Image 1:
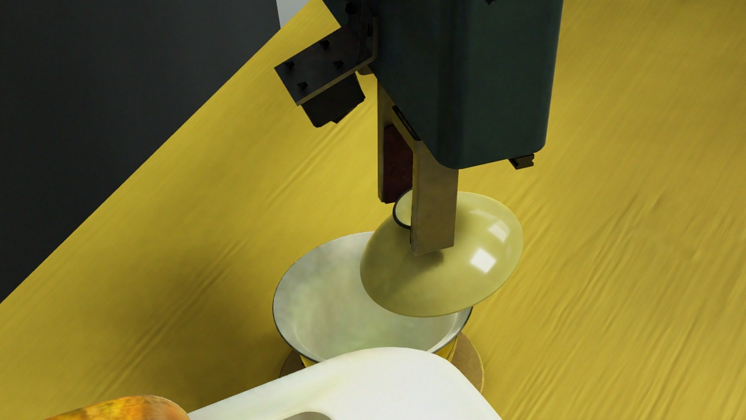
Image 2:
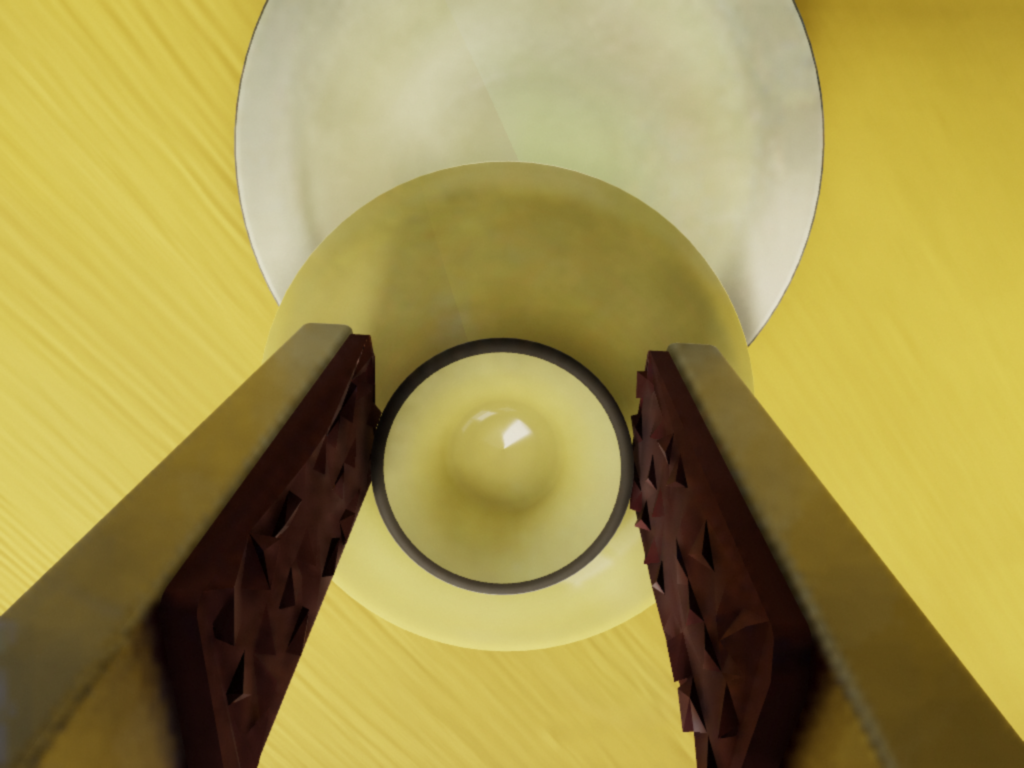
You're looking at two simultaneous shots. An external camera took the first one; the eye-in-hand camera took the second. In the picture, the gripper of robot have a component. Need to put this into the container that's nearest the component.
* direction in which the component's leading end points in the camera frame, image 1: [0.28, 0.70, 0.66]

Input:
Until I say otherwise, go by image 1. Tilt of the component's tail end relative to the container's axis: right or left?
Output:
left

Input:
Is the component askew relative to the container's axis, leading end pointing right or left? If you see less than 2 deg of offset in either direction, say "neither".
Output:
right
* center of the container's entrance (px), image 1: (373, 297)
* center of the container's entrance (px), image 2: (525, 185)
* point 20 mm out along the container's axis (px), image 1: (368, 263)
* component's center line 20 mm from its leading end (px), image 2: (503, 446)

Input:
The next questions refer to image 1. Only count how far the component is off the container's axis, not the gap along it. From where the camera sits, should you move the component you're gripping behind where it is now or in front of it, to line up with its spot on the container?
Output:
In front

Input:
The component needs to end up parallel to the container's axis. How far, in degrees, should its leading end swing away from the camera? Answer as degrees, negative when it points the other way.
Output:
-3.0

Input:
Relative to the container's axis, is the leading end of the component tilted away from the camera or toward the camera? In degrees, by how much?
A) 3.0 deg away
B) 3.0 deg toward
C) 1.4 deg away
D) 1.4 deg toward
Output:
A
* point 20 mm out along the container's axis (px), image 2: (525, 191)

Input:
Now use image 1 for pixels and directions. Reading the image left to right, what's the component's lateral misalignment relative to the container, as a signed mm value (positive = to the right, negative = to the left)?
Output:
+32 mm
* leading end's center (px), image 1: (441, 254)
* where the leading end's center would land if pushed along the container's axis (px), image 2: (508, 388)
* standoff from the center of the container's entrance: 13 mm
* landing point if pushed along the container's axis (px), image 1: (442, 275)
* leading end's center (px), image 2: (506, 416)

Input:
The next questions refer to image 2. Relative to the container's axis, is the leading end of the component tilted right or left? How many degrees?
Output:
1.1 deg left

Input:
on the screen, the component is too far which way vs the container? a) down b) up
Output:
a

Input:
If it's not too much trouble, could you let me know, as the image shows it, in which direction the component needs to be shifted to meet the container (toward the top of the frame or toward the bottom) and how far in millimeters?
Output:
Toward the top of the frame, 33 mm
